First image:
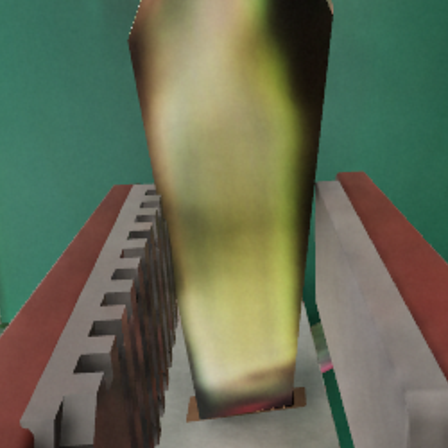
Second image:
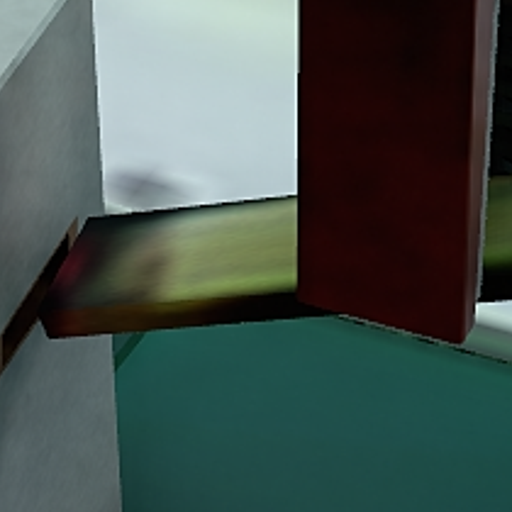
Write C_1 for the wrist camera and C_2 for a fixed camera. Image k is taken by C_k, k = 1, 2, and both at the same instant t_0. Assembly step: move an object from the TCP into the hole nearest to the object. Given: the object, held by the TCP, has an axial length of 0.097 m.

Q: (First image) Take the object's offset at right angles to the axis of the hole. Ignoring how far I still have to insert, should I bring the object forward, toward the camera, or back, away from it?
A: I should bring it back.

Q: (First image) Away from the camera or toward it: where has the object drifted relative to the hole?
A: Toward it

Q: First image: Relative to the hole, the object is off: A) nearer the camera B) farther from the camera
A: A

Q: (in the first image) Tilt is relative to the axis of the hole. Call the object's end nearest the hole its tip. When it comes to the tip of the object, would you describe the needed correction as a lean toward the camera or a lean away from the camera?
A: Toward

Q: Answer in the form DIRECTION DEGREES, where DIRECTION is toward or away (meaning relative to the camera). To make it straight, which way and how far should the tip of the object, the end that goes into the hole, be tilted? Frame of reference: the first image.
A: toward 21
